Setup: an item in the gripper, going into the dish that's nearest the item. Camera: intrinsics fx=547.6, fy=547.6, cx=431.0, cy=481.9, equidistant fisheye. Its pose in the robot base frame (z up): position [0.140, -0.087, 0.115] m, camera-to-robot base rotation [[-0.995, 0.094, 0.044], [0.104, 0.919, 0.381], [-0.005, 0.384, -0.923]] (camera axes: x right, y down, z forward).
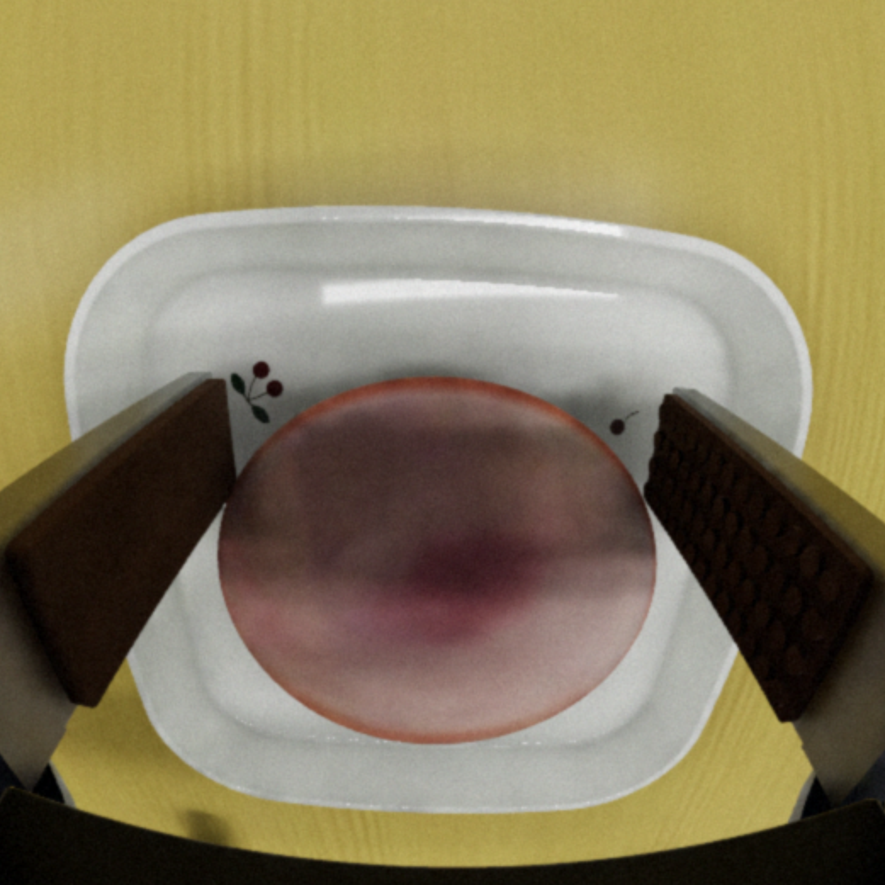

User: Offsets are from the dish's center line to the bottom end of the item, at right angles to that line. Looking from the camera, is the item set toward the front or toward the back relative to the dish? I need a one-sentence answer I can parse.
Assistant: It is set toward the front.
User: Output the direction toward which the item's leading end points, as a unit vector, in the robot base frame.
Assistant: [-0.01, -0.05, -1.00]
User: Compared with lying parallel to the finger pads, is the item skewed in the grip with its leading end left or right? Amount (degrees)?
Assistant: 0 degrees
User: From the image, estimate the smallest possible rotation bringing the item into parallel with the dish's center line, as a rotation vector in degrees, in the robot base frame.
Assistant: [3, 0, 0]
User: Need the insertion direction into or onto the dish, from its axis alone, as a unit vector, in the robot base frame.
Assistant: [0.00, 0.00, -1.00]
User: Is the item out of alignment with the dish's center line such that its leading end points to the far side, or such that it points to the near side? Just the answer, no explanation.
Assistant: Near side
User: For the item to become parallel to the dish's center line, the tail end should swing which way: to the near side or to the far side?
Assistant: Near side
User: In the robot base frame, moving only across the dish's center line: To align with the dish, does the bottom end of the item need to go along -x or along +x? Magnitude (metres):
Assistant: +x, 0.0013 m
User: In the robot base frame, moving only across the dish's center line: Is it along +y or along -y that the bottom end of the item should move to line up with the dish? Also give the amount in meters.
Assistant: +y, 0.0058 m
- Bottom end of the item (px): [436, 594]
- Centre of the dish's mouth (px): [433, 608]
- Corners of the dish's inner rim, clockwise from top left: [62, 247], [824, 281], [662, 796], [181, 781]
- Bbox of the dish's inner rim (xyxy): [62, 247, 824, 796]
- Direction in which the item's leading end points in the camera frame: [0.01, -0.43, 0.90]
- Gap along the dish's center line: 0.0034 m
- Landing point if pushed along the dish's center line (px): [436, 584]
